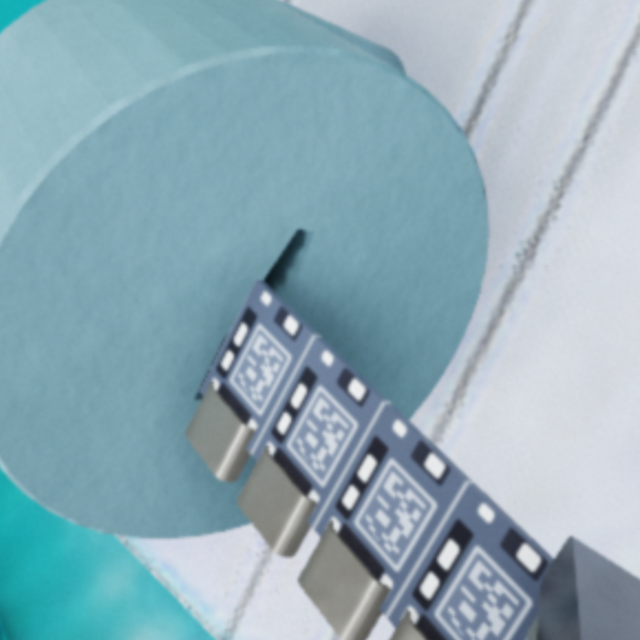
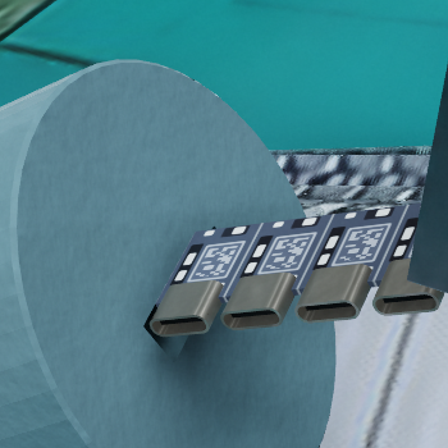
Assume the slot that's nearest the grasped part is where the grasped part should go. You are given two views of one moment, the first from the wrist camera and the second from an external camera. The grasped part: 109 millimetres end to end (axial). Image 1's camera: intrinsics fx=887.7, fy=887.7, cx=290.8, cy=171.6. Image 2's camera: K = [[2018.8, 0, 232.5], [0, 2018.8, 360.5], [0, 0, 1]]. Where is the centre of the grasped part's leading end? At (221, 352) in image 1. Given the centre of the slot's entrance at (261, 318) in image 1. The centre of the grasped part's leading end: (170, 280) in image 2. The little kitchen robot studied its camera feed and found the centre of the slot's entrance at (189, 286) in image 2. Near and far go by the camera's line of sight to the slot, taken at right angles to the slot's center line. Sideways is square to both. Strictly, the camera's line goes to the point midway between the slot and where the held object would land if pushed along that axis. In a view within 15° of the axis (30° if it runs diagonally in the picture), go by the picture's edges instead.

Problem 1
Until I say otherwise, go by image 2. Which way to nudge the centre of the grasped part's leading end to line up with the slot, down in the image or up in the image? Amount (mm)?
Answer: Down, 1.6 mm
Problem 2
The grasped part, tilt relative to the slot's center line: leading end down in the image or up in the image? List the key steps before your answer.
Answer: Leading end at (170, 280)
30 mm back along its center line: (370, 256)
If it were straight, that would be at (346, 218)
The difference has a component of 43.7 px down in the image
At about 7.98 px/mm, that's 43.7 / 7.98 = 5.5 mm
Its rear end leans asin(5.5 / 30) = 11° that way, so its leading end points up in the image
Answer: Up
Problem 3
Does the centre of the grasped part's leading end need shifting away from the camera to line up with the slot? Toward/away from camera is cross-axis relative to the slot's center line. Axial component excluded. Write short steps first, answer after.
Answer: Image 2: leading end at (170, 280), slot at (189, 286)
Image 1: leading end at (221, 352), slot at (261, 318)
Let g be the gap along the axis, d the offset away from image 2's camera, and s the offset downward in image 2
s ≈ -1.6 mm
In image 2 it looks -2.1 mm out along the axis: 0.78 g + 0.63 d = -2.1
In image 1 it looks -5.9 mm across the axis (right is positive): 1.0 d + 0.04 s = -5.9
Solving: g = 2.0 mm, d = -5.8 mm
Answer: Yes
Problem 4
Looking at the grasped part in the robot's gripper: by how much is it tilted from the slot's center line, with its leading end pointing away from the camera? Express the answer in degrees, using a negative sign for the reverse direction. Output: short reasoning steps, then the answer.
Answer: If it were straight, the grasped part would be seen about 51° from end-on
It's seen about 58° from end-on
Its rear end leans 58 - 51 = 7° away from the camera, so its leading end points toward the camera
Answer: -7
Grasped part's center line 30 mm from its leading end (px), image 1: (399, 545)
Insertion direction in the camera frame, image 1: [-0.43, -0.39, 0.81]
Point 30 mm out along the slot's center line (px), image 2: (363, 226)
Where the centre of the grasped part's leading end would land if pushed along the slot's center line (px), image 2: (160, 284)
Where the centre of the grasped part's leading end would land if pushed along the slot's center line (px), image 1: (215, 343)
